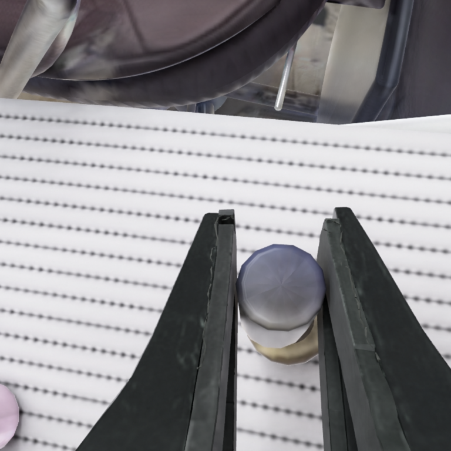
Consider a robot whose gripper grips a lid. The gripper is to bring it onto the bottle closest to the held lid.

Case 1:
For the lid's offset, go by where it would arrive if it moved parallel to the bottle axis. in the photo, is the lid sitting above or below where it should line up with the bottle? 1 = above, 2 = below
1

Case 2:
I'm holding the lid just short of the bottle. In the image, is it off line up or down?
up

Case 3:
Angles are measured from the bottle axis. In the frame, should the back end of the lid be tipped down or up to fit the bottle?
down

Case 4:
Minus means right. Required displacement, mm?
-3 mm

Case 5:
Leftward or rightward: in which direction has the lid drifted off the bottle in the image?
Leftward

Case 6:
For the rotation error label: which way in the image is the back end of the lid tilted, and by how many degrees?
Right, 5°

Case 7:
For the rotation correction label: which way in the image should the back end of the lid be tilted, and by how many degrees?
Left, 5°
